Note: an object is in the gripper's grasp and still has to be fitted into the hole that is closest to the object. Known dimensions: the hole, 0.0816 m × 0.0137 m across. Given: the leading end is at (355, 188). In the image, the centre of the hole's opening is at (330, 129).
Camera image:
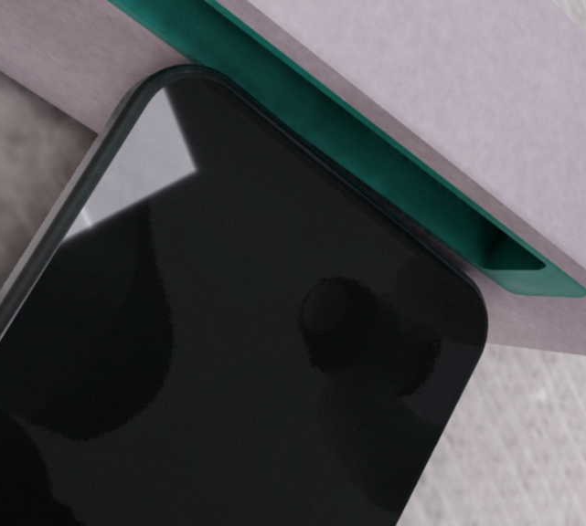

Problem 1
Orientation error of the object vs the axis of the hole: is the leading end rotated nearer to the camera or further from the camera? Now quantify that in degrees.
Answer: nearer, 4°
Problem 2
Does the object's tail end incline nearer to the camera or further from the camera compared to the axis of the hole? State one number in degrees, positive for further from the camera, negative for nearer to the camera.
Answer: +4
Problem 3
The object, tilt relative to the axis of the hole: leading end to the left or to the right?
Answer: right
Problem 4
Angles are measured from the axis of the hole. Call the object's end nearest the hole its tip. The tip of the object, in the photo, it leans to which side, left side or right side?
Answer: right
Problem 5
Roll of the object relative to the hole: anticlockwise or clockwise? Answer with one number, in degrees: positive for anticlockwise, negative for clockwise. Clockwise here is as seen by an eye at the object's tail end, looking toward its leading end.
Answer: -5
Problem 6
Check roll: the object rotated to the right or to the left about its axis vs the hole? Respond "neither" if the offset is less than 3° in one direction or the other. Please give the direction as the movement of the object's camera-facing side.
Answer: right
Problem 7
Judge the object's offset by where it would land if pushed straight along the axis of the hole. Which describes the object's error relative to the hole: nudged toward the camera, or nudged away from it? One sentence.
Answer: It's nudged away from the camera.
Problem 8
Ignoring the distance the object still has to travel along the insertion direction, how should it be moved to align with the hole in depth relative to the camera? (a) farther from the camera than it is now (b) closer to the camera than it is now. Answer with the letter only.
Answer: b
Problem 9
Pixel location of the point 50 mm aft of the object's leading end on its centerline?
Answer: (194, 472)
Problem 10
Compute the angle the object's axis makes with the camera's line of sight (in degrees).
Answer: 71°
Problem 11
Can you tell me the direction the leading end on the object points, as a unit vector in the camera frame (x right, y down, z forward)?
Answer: [0.50, -0.85, 0.13]
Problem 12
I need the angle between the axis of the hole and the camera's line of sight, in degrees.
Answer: 64°
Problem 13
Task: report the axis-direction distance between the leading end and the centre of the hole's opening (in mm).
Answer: 1 mm
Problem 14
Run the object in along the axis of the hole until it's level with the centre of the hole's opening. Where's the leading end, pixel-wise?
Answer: (358, 181)
